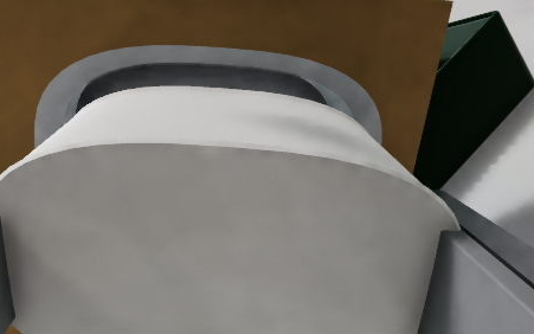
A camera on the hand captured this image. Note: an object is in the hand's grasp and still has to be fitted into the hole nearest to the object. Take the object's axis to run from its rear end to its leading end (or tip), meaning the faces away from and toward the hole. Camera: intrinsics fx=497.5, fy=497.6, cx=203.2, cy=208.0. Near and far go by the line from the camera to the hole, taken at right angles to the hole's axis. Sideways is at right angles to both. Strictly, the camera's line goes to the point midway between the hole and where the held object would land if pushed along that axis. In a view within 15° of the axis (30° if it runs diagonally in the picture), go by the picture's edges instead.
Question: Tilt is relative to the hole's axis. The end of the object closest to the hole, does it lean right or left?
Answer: It leans right.
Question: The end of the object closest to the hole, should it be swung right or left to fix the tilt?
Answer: It should be swung left.
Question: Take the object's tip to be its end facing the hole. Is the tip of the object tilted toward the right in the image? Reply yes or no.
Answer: yes
